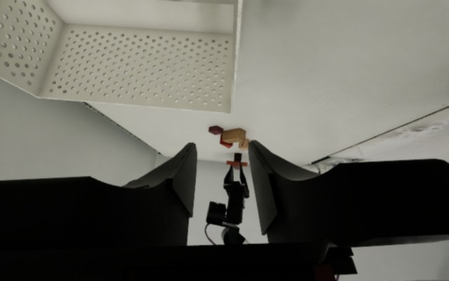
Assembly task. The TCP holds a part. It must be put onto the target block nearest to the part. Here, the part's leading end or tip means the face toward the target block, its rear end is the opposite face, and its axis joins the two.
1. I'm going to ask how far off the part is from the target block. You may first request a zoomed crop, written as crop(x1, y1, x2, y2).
crop(180, 110, 280, 210)
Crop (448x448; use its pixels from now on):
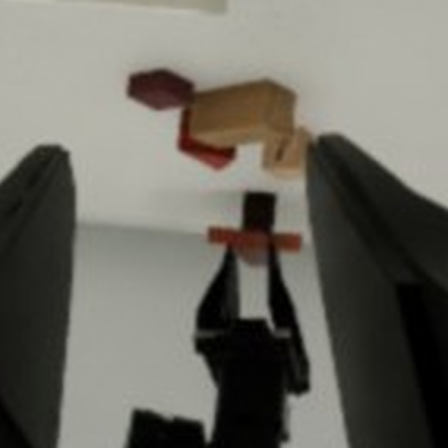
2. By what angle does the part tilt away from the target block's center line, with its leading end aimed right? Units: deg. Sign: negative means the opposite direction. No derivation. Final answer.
-5
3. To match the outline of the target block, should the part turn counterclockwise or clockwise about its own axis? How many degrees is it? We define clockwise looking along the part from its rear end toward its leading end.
13° clockwise
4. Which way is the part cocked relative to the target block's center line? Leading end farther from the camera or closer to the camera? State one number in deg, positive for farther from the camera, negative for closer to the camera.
2
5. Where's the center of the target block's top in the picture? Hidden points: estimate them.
(257, 226)
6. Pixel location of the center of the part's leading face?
(255, 242)
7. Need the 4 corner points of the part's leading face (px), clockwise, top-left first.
(229, 232), (262, 231), (279, 250), (249, 252)
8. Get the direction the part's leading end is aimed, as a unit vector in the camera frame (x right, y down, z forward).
[0.01, -0.95, 0.32]
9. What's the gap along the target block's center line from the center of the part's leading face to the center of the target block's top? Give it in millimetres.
Hard to tell from this far: probably 0 to 24 mm. A closer look would settle it.
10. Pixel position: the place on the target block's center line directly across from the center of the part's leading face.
(256, 243)
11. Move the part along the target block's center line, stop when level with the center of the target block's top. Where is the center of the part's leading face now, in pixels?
(257, 225)
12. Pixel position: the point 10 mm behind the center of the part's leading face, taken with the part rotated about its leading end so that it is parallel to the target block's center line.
(254, 253)
